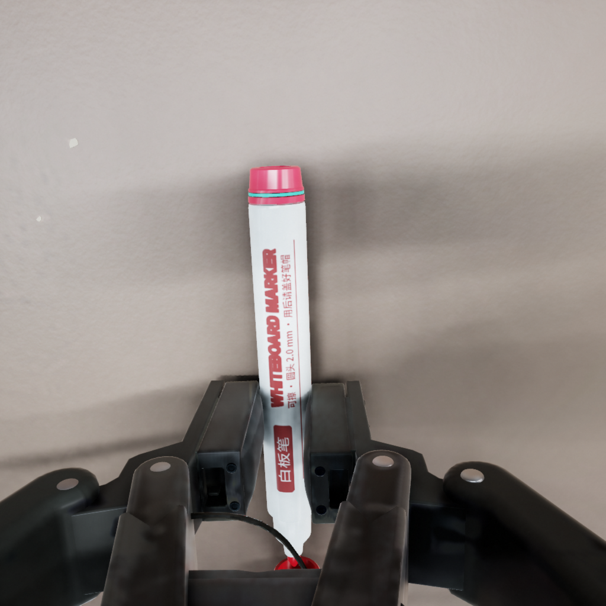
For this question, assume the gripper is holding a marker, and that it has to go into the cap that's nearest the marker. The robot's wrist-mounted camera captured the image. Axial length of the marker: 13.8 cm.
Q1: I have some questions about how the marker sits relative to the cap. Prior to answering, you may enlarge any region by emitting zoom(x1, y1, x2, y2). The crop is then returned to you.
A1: zoom(210, 486, 330, 606)
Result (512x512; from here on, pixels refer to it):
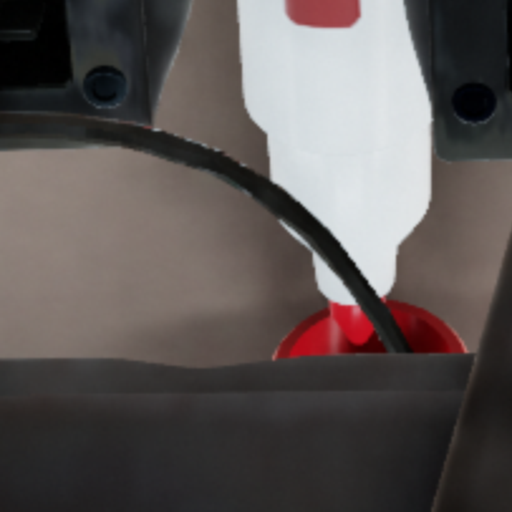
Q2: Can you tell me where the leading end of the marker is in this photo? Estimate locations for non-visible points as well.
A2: (358, 337)
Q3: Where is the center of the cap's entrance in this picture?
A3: (370, 366)
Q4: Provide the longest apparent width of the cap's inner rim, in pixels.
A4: 166
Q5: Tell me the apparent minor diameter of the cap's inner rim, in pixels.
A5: 120
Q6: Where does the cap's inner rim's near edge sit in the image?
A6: (372, 428)
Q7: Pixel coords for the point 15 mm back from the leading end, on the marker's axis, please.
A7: (351, 185)
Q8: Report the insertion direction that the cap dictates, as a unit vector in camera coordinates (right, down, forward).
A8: [0.03, 0.97, 0.26]
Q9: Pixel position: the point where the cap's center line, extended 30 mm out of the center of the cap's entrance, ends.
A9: (358, 49)
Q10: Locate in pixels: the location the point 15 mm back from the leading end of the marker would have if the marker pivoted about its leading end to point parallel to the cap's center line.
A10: (353, 182)
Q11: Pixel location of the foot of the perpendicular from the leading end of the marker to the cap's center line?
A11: (369, 352)
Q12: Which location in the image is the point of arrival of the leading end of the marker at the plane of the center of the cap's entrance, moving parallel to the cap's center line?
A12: (359, 350)
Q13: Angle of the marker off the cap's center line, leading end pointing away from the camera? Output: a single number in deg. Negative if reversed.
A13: 2
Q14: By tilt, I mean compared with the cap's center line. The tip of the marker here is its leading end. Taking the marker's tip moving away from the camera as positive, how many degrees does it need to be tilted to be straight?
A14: -2°
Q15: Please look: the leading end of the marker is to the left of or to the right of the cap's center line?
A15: left
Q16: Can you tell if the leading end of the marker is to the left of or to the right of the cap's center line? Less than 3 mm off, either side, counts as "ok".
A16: ok
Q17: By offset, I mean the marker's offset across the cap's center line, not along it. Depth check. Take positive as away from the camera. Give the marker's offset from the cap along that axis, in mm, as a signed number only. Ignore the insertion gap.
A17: +1.8
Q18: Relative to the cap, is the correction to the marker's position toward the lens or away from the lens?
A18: Toward the lens
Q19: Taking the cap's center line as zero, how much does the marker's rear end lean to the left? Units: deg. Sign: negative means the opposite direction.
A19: 1
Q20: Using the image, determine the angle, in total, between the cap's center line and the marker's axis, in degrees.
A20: 2
